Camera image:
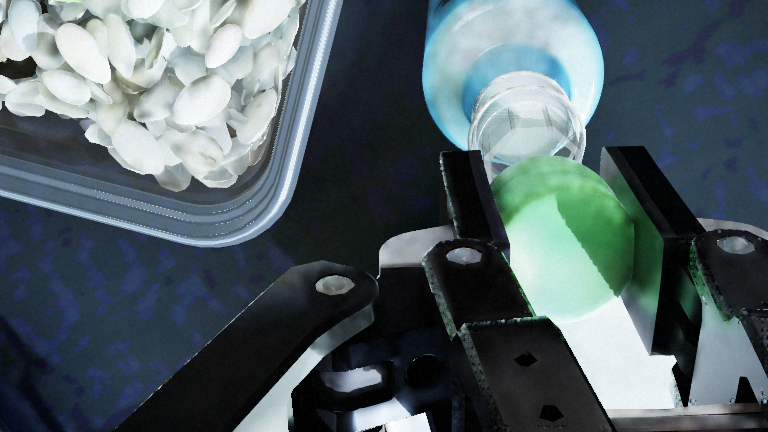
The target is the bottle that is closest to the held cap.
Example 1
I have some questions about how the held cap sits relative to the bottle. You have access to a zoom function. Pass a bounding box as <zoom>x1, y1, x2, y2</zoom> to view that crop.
<zoom>430, 60, 680, 310</zoom>
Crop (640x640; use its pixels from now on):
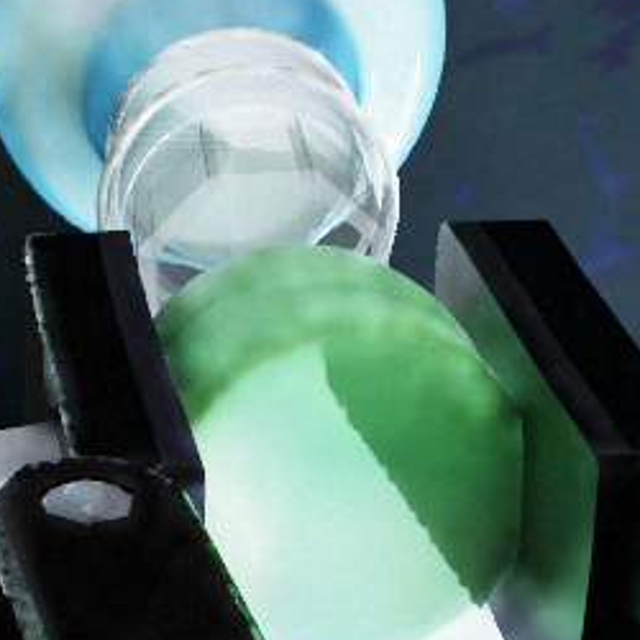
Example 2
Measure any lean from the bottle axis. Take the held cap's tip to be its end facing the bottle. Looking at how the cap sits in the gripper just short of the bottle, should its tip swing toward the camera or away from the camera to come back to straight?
Its tip should swing 4° toward the camera.
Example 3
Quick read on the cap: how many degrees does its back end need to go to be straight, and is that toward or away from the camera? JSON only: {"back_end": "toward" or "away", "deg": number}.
{"back_end": "away", "deg": 4}
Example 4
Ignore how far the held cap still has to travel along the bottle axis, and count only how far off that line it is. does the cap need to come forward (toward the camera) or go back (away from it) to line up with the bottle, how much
forward, 2 mm
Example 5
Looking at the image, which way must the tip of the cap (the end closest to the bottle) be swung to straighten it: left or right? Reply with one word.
right
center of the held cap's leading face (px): (290, 410)
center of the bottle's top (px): (264, 288)
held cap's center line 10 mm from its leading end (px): (318, 459)
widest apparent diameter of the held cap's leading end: 351 px
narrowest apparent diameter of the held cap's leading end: 320 px
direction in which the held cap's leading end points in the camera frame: [-0.03, -0.33, 0.94]
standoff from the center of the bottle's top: 18 mm
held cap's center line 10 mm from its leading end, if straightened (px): (303, 472)
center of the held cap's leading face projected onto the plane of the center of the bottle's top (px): (268, 312)
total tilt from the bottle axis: 8°
